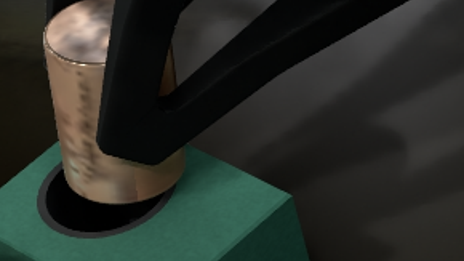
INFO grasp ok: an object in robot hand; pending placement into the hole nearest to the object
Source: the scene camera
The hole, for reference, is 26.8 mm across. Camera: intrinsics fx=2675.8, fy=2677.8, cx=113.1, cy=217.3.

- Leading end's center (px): (125, 168)
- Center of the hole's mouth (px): (106, 188)
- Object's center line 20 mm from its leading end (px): (114, 91)
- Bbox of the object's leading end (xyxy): [65, 131, 186, 205]
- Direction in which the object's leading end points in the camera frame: [0.12, 0.79, 0.61]
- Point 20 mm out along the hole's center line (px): (83, 117)
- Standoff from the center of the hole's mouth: 0.0024 m
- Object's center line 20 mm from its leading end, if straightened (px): (103, 97)
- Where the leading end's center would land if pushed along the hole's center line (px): (128, 176)
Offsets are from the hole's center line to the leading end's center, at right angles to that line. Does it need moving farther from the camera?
No.
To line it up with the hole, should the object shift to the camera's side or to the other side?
the camera's side
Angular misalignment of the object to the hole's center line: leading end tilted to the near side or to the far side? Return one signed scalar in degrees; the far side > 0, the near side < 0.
-2.7
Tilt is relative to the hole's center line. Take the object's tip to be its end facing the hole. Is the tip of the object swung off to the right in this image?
No.
